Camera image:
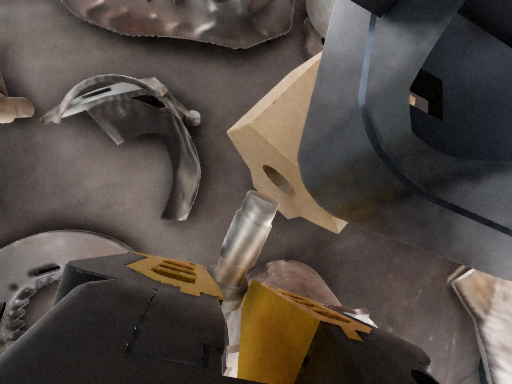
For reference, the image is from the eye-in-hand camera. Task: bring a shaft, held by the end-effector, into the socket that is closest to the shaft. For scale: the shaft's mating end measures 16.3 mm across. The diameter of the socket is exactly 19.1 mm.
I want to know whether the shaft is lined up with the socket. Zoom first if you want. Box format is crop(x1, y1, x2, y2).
crop(150, 80, 380, 310)
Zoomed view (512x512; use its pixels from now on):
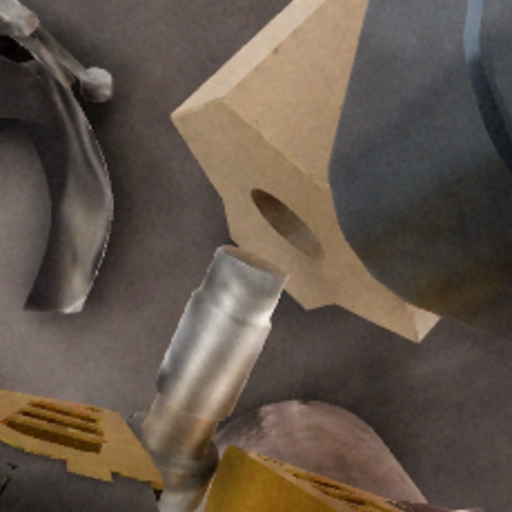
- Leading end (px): (254, 259)
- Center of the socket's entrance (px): (286, 225)
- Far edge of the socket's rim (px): (278, 233)
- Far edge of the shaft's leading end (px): (254, 253)
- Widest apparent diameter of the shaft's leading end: 77 px
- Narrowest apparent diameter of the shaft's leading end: 13 px
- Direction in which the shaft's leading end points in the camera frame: [0.40, -0.90, -0.16]
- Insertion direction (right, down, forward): [0.69, -0.70, 0.15]
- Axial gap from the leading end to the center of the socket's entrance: 9.4 mm
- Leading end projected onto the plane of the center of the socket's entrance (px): (289, 223)
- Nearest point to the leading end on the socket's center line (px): (252, 259)
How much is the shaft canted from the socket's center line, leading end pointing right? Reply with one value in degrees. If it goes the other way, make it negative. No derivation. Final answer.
-20
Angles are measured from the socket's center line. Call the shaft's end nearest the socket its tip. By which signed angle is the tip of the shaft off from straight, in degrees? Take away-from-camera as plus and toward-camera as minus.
-19°
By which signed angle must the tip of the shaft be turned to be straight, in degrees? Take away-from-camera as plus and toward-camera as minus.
+19°
